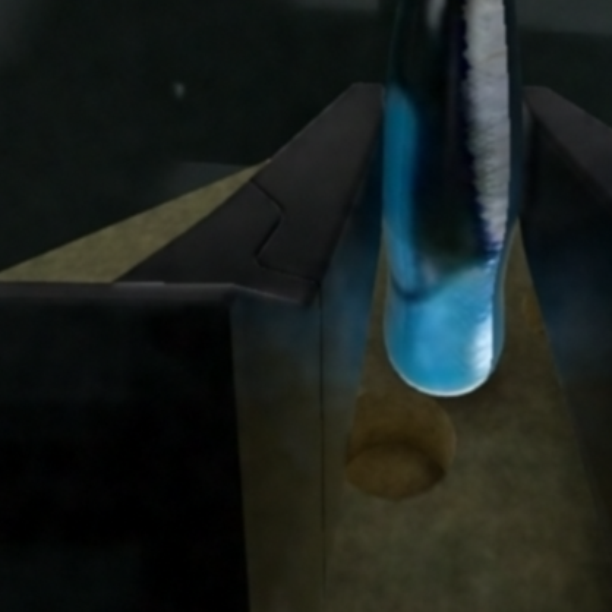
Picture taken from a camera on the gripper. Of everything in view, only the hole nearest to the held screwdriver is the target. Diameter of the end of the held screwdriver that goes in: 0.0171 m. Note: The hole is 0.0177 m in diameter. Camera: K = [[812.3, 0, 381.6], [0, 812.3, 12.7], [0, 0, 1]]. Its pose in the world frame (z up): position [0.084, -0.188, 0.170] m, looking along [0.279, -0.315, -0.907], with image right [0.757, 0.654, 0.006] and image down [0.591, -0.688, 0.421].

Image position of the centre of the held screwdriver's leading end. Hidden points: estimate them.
(441, 363)
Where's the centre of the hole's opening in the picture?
(393, 439)
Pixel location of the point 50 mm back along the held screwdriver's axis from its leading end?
(456, 49)
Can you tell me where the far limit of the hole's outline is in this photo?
(395, 386)
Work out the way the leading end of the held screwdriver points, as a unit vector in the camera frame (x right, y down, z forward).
[-0.01, 0.93, 0.36]
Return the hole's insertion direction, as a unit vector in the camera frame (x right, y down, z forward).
[0.01, 0.91, 0.42]
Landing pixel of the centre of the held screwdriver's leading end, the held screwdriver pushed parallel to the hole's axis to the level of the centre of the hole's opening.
(441, 398)
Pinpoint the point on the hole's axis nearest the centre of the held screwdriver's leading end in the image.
(393, 403)
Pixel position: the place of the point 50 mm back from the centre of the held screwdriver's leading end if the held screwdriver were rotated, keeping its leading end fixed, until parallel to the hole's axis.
(449, 62)
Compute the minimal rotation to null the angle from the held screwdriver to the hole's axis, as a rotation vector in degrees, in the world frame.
[3, 3, 1]
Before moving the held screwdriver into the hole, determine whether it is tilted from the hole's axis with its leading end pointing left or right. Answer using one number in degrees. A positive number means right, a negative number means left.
-1
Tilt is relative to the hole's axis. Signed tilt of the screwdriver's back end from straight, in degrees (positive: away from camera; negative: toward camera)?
+4°
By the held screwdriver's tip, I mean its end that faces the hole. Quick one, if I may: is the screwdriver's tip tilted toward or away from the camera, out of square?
Toward
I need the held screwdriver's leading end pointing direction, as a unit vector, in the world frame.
[0.64, -0.76, 0.07]
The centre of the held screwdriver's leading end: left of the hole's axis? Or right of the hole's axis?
right
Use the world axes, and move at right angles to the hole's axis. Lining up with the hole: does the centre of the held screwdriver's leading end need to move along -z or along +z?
+z
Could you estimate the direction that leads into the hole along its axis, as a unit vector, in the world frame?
[0.66, -0.75, 0.00]
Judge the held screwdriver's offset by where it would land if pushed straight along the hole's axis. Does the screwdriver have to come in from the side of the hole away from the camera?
Yes
